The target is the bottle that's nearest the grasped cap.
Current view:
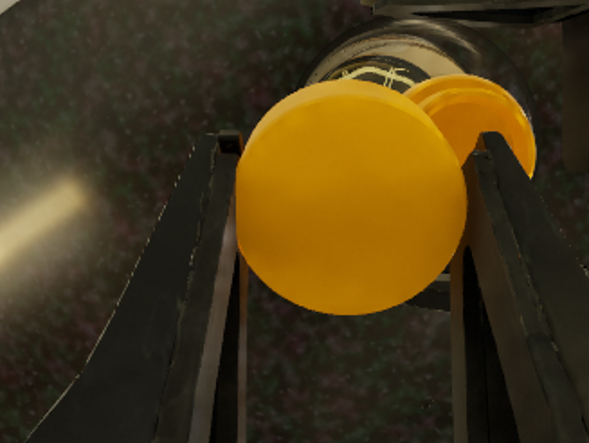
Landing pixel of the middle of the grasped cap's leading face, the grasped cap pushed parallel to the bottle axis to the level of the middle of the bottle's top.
[341, 169]
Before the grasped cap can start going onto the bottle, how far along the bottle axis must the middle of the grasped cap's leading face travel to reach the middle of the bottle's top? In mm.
Can't tell exactly when looking along the axis: roughly 18 to 31 mm. A look from the side would help.
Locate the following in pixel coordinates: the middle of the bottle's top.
[471, 155]
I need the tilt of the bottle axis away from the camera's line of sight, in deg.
12.8°
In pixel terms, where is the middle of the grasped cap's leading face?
[346, 184]
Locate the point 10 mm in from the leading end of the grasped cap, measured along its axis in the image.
[348, 206]
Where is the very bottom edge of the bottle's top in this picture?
[471, 223]
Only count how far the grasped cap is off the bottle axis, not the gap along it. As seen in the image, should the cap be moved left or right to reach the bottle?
Right
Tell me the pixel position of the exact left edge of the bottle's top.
[402, 156]
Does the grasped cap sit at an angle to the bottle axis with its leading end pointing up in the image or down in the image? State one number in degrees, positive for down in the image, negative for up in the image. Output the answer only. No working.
-10.6
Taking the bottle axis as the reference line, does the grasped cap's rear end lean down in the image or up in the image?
Down
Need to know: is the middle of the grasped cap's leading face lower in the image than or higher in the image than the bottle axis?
Lower
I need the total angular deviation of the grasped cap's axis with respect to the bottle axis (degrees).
10.6°
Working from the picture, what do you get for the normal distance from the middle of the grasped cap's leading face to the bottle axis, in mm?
23.7 mm
